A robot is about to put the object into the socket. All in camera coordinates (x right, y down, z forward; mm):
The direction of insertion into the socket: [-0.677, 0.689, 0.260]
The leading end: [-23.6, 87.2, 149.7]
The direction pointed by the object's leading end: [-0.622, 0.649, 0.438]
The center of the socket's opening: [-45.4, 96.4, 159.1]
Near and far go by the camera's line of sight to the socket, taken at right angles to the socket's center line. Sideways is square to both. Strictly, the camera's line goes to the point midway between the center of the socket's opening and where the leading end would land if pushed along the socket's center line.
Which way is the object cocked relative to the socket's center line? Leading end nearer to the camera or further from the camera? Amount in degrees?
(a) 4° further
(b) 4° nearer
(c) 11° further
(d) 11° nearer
c

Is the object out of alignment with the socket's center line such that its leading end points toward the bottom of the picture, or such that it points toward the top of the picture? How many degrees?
Up, 3°

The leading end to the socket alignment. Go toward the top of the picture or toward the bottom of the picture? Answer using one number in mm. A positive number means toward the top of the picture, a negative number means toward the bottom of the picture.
9.7
